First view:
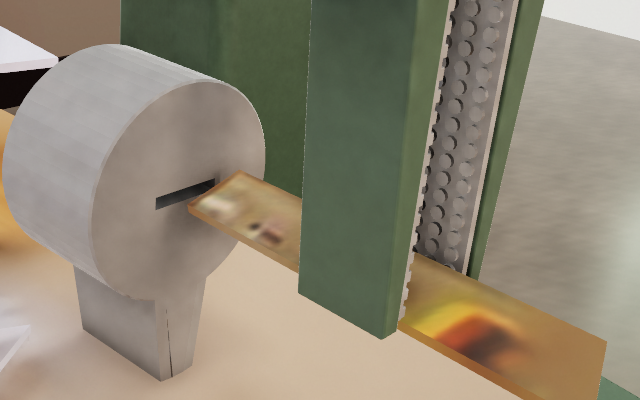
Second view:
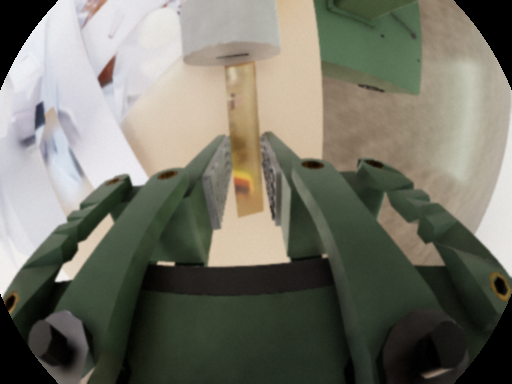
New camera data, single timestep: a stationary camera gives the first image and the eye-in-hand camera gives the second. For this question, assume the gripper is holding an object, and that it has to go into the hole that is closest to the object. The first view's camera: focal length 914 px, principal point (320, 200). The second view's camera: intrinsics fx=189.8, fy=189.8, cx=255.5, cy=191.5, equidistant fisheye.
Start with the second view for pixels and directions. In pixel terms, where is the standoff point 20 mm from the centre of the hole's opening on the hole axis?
(235, 86)

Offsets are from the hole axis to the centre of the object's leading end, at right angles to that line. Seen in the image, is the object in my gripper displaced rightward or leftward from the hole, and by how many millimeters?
Rightward, 4.2 mm

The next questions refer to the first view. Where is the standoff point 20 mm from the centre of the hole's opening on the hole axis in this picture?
(242, 221)

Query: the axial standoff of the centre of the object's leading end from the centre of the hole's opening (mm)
5.4

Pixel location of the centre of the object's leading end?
(213, 190)

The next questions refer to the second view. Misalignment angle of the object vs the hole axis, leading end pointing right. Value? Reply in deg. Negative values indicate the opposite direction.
1

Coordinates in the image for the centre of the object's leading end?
(239, 62)

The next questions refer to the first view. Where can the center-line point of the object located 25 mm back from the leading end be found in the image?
(284, 226)

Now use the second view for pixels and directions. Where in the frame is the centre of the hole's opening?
(232, 56)

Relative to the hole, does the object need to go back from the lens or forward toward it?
Back from the lens, 2.0 mm.

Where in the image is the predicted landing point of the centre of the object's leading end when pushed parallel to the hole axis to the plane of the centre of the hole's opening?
(239, 54)

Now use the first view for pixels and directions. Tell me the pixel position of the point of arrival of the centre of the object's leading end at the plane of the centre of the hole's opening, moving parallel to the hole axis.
(198, 182)

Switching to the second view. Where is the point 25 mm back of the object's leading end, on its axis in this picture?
(242, 101)

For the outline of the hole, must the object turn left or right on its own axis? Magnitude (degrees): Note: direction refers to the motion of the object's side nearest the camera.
14 degrees right

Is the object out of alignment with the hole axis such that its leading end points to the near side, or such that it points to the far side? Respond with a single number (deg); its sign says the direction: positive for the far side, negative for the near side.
0

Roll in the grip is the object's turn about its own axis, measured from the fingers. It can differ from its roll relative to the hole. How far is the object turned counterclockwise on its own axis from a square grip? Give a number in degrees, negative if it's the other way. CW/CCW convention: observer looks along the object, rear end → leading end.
13

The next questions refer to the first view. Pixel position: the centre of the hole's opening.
(186, 193)

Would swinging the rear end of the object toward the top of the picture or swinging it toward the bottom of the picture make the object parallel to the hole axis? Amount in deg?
1 degree up
